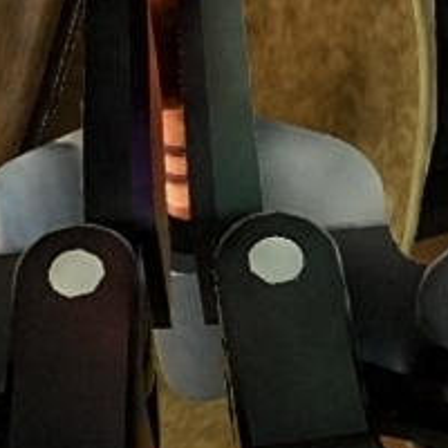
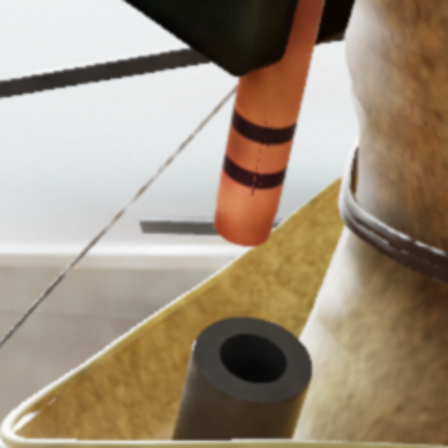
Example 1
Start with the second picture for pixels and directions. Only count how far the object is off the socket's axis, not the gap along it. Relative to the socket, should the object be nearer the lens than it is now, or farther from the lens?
Nearer
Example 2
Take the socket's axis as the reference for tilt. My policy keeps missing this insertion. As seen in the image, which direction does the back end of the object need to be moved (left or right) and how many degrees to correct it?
Right, 2 degrees
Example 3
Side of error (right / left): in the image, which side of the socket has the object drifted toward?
Left
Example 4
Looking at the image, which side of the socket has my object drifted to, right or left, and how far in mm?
Left, 5.6 mm
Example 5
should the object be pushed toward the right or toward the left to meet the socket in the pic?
toward the right
